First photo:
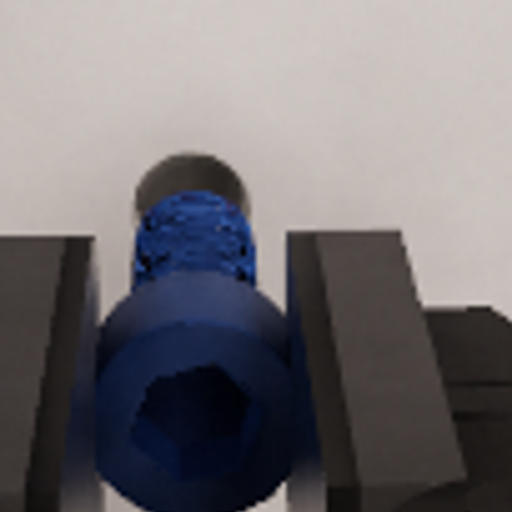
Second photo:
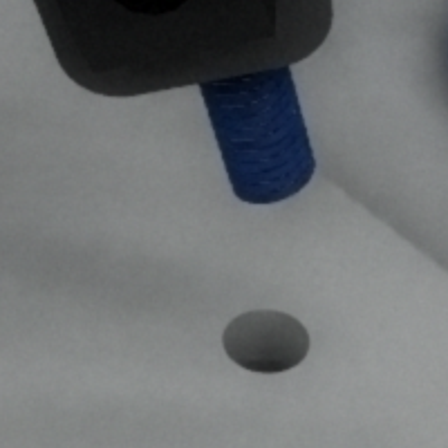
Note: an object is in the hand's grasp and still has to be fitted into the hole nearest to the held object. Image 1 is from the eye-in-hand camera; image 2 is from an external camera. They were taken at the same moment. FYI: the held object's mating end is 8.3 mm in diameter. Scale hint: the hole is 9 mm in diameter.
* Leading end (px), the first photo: (194,245)
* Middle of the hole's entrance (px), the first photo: (190,211)
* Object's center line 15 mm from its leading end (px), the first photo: (192,333)
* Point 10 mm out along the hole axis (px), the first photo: (192,224)
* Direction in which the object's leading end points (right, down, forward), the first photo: [-0.02, -0.25, 0.97]
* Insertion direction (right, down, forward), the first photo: [-0.04, 0.02, 1.00]
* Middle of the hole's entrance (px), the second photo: (266,339)
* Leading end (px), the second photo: (273,175)
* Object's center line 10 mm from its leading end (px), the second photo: (247,92)
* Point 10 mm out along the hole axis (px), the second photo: (269,272)
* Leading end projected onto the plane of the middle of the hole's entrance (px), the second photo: (264,339)
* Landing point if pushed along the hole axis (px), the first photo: (190,214)

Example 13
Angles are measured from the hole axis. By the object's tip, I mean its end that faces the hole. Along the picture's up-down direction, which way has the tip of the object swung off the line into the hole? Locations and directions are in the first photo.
Upward

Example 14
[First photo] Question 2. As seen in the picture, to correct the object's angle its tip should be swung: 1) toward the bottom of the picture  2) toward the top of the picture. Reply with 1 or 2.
1

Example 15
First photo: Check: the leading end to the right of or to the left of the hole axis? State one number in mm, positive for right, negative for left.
0.0

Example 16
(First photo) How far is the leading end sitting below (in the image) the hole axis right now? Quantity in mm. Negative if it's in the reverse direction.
0.2

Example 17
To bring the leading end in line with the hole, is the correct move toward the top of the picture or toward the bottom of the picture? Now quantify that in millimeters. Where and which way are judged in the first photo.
0.2 mm up
